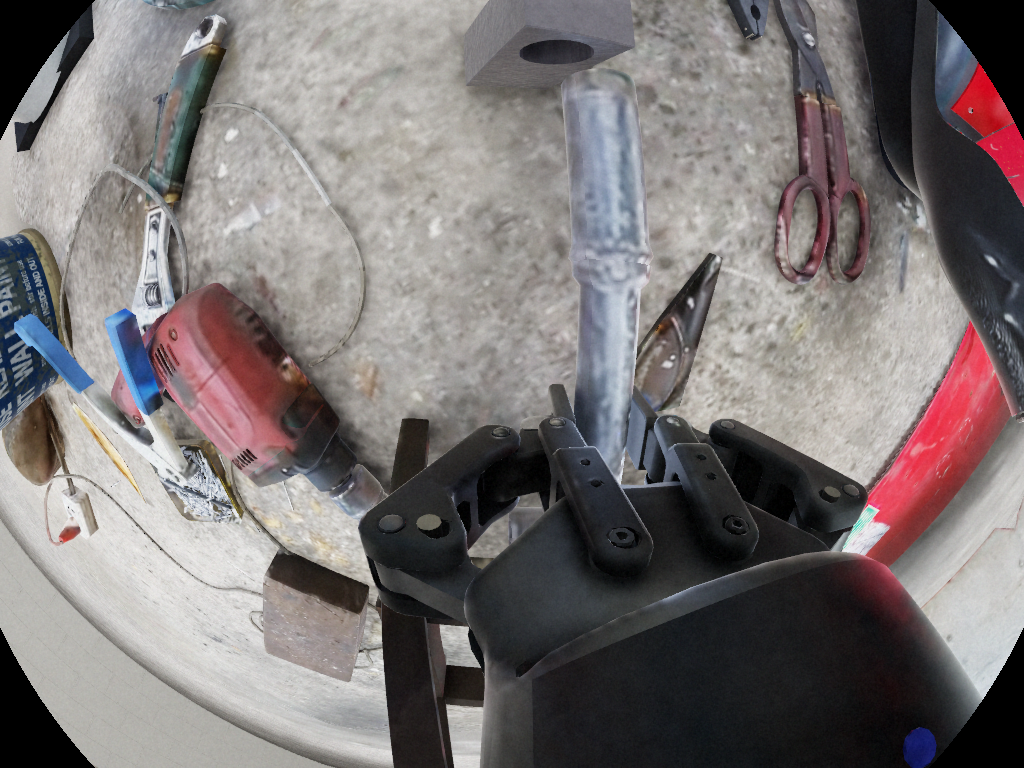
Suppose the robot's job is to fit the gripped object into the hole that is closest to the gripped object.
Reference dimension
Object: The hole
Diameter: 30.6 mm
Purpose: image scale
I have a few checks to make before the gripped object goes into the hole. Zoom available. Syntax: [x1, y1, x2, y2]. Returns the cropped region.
[320, 0, 770, 450]
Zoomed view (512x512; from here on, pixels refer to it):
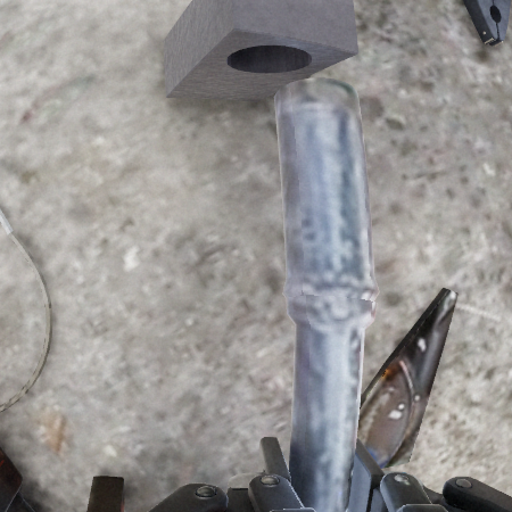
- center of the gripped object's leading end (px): (316, 98)
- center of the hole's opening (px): (269, 60)
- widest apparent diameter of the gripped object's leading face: 84 px
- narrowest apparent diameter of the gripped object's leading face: 38 px
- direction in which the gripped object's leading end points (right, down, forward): [-0.05, -0.97, -0.24]
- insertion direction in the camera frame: [-0.05, -0.89, -0.45]
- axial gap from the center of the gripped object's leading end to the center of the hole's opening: 16 mm
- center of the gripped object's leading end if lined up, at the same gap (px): (271, 99)
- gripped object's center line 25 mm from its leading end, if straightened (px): (319, 163)
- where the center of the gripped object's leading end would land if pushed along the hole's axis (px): (313, 58)
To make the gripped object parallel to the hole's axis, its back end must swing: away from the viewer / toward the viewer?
away
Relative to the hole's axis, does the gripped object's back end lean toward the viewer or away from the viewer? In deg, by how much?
toward, 13°
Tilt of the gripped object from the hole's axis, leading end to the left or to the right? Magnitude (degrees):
left, 3°
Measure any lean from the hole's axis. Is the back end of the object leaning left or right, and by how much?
Right, 3°
